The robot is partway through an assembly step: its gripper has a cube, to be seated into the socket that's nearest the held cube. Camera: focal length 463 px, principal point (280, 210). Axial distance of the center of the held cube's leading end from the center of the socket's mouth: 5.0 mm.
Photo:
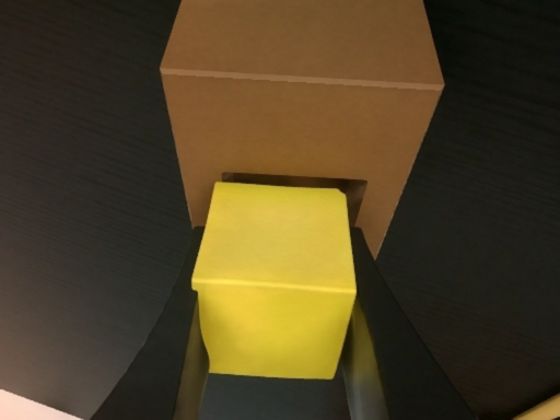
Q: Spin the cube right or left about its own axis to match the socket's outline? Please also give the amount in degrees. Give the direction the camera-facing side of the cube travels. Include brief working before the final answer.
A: Across its leading end, its midline runs from (216, 229) to (336, 236)
Matched to the socket, that would run from (216, 230) to (336, 235)
So it's rolled about 1° right
Answer: Left, 1°
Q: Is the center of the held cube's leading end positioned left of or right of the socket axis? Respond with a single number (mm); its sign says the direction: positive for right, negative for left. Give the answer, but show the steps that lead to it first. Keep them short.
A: Leading end at (276, 232), socket at (290, 218)
Gap along the axis ≈ 5.0 mm
Pushed straight in, it lands at (277, 218)
Its miss has a component of 12.7 px left
Scale that way ≈ 3.44 px/mm
Offset = 12.7 / 3.44 = 3.7 mm
Answer: -3.7
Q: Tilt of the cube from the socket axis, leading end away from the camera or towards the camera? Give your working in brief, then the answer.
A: If it were straight, the cube would be seen about 56° from end-on
It's seen about 42° from end-on
Its back end leans 56 - 42 = 14° towards the camera, so its leading end points away from the camera
Answer: Away
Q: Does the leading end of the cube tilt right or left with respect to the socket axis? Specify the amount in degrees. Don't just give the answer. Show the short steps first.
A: Leading end at (276, 232)
30 mm back along its center line: (273, 317)
If it were straight, that would be at (270, 333)
The difference has a component of 3.0 px right
At about 4.16 px/mm, that's 3.0 / 4.16 = 0.7 mm
Its back end leans asin(0.7 / 30) = 1° that way, so its leading end points left
Answer: Left, 1°
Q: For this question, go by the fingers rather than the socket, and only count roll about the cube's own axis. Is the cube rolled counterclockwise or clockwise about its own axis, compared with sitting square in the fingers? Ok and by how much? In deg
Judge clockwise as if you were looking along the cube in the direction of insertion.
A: 0°
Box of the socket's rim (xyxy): [219, 171, 368, 256]
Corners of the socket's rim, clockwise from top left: (219, 171), (368, 180), (346, 256), (227, 249)
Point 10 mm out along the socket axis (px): (288, 247)
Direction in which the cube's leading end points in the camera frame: [0.01, -0.63, 0.78]
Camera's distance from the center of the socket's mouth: 13.5 cm
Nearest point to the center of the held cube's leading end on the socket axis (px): (289, 232)
